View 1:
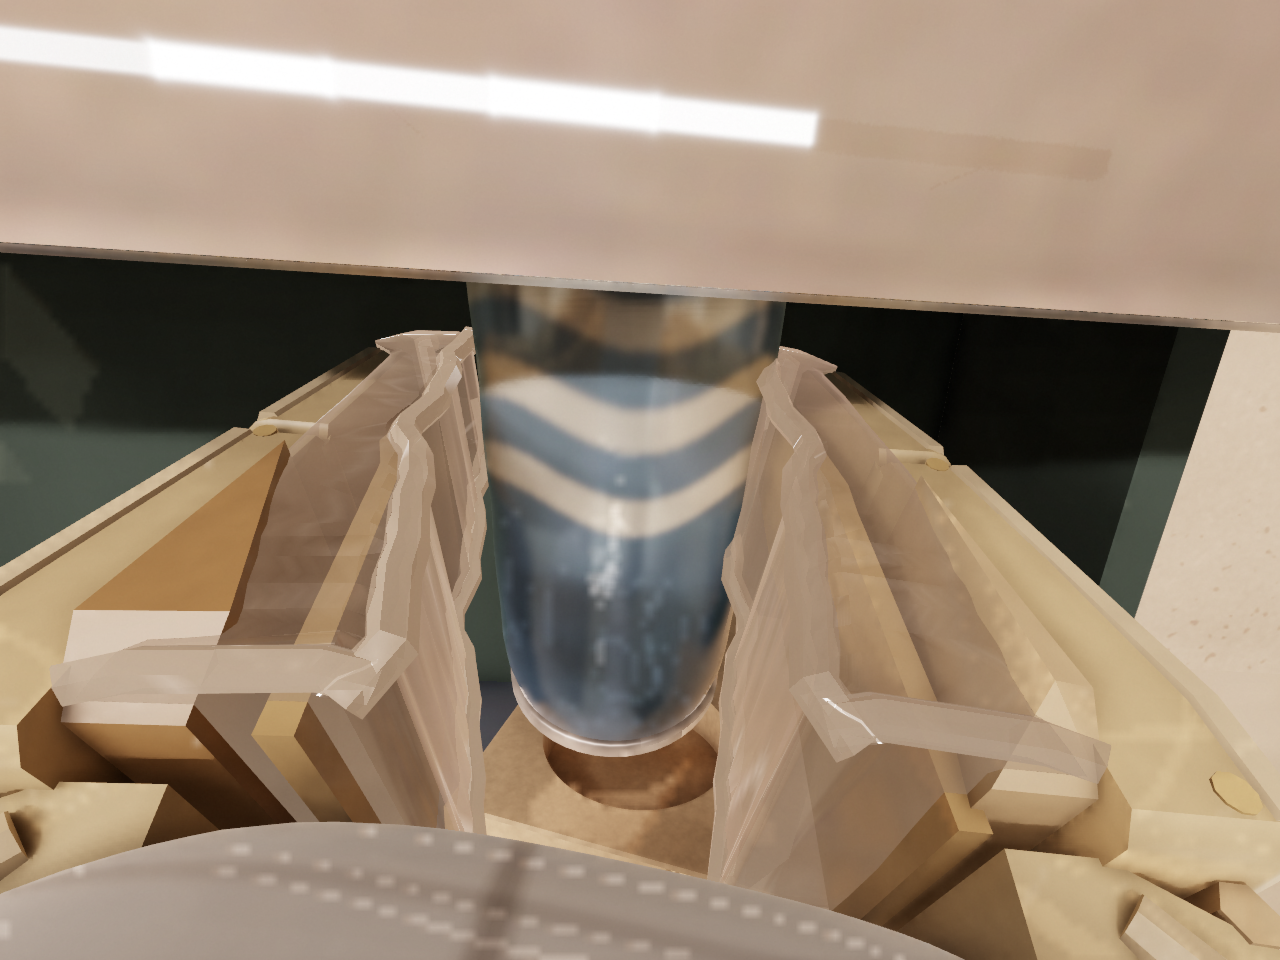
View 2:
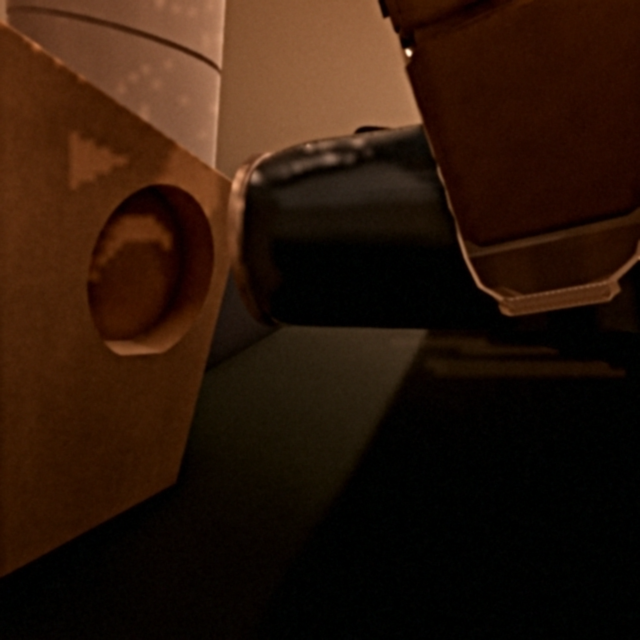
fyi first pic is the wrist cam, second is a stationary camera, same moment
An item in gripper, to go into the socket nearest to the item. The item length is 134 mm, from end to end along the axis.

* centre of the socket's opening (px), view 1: [637, 732]
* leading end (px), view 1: [615, 664]
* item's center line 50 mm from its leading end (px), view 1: [620, 497]
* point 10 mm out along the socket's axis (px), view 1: [639, 703]
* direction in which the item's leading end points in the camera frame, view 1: [-0.04, 0.86, 0.51]
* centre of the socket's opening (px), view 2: [162, 274]
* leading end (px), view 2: [274, 243]
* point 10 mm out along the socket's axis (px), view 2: [188, 281]
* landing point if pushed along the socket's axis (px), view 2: [180, 222]
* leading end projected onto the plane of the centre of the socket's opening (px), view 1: [610, 774]
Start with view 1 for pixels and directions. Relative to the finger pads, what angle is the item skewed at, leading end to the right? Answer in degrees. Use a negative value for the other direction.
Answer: 1
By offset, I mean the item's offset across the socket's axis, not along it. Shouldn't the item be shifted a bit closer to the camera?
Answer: No
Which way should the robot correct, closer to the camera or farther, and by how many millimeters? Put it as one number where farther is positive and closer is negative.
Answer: +16.5 mm
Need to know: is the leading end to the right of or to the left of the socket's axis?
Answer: left
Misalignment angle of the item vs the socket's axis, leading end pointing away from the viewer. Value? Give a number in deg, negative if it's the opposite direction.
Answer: 14
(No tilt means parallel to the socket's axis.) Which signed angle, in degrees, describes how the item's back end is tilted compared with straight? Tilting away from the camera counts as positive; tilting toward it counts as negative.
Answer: -14°
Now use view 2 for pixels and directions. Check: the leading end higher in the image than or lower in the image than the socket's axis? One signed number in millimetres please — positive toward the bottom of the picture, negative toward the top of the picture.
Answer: -17.6
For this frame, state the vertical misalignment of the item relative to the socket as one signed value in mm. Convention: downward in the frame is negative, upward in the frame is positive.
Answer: +17.6 mm
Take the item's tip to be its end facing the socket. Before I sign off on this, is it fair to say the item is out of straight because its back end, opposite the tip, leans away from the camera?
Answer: No
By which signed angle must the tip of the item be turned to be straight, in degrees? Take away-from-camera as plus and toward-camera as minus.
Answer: -3°
